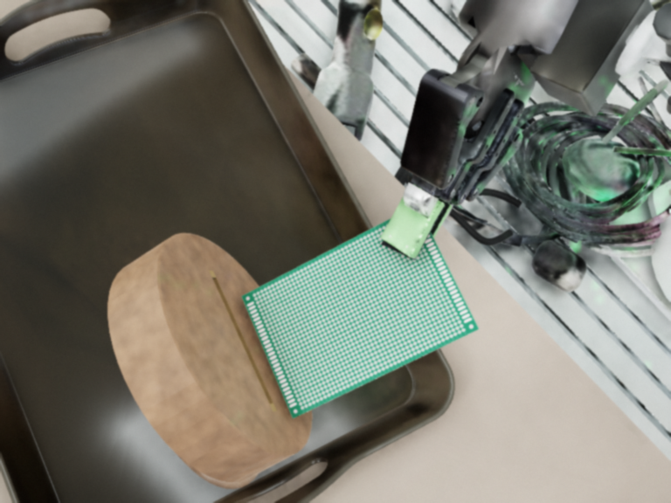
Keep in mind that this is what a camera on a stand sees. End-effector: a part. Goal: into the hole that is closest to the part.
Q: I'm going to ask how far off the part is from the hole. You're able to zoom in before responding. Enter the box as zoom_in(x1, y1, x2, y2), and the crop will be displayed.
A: zoom_in(220, 183, 540, 503)
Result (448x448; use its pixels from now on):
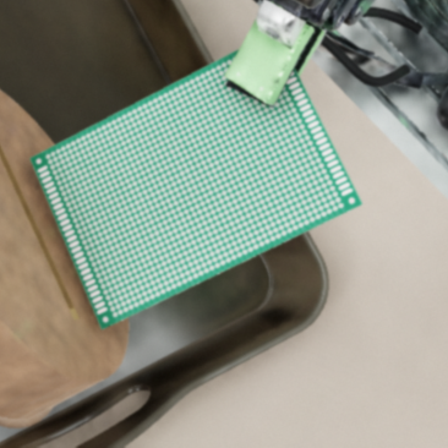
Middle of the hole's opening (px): x=30, y=218
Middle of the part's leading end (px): x=65, y=242
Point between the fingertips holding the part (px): x=253, y=93
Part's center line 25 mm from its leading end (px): x=116, y=216
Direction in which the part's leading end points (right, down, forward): [-0.87, 0.45, 0.18]
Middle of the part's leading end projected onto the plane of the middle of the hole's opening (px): x=58, y=246
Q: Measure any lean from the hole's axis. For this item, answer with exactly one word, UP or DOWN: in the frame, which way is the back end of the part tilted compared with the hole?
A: DOWN
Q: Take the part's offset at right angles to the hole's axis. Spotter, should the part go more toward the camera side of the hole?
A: Yes
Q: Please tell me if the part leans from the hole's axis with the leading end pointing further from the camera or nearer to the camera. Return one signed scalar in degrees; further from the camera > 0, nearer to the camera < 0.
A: -5
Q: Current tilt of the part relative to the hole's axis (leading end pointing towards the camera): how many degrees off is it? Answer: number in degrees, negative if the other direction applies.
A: 5
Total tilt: 6 deg
